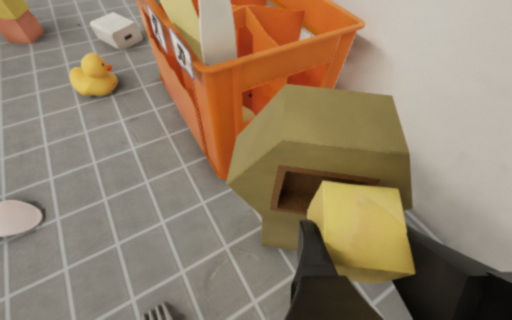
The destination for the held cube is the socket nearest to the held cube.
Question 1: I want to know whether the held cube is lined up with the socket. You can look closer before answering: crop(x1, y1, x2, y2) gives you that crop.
crop(222, 30, 512, 320)
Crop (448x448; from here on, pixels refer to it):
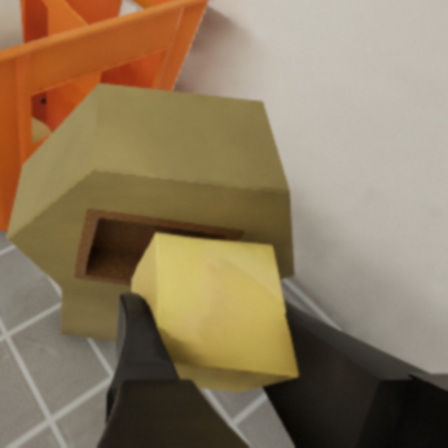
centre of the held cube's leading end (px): (194, 261)
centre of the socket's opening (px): (148, 257)
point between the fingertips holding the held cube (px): (192, 312)
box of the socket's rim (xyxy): [83, 217, 232, 288]
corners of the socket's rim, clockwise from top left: (98, 217), (232, 234), (186, 288), (83, 275)
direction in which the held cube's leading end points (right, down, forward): [0.10, -0.84, 0.53]
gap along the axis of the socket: 2.4 mm
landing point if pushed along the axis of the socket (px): (193, 255)
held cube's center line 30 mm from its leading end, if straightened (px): (204, 358)

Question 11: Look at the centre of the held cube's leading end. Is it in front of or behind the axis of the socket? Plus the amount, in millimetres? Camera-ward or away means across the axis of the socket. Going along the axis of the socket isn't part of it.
in front, 1.1 mm

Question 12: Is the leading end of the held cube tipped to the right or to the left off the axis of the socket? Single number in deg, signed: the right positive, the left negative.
0

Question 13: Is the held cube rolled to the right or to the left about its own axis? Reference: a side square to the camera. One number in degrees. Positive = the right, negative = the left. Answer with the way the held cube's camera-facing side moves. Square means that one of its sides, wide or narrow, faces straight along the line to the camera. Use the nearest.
22

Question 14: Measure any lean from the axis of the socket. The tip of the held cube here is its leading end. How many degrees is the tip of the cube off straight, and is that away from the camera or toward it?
4°, toward the camera

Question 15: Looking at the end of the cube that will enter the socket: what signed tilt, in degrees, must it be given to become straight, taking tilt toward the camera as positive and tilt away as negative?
-4°
